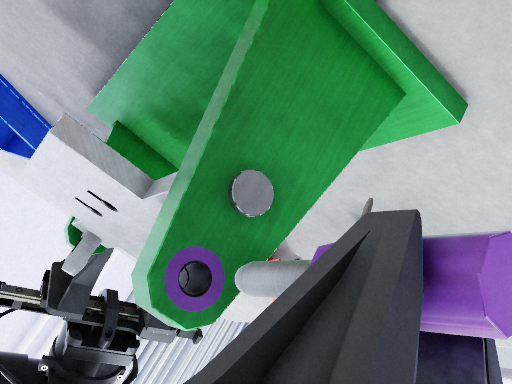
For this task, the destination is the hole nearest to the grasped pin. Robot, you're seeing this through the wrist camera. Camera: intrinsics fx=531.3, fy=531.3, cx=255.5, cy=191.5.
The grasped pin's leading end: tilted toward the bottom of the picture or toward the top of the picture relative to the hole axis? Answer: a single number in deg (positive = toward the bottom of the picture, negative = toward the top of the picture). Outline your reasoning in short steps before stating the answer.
Leading end at (244, 278)
50 mm back along its center line: (429, 282)
If it were straight, that would be at (397, 282)
The difference has a component of 1.2 px toward the top of the picture
At about 6.62 px/mm, that's 1.2 / 6.62 = 0.2 mm
Its tail end leans asin(0.2 / 50) = 0° that way
=> 0
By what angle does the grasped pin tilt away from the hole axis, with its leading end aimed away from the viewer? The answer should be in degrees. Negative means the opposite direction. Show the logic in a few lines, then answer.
Leading end at (244, 278)
50 mm back along its center line: (429, 282)
If it were straight, that would be at (397, 282)
The difference has a component of 35.0 px away from the viewer
At about 4.84 px/mm, that's 35.0 / 4.84 = 7.2 mm
Its tail end leans asin(7.2 / 50) = 8° that way, so its leading end points toward the viewer
=> -8
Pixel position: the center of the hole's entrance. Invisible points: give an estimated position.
(195, 278)
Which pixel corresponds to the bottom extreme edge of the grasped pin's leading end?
(244, 293)
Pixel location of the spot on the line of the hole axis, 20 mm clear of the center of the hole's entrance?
(225, 279)
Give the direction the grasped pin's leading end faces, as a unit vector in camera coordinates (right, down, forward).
[-0.60, 0.12, 0.79]
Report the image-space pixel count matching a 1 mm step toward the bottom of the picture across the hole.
3.6
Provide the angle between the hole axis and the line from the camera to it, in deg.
22
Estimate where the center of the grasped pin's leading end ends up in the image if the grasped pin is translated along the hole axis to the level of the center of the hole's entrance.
(197, 277)
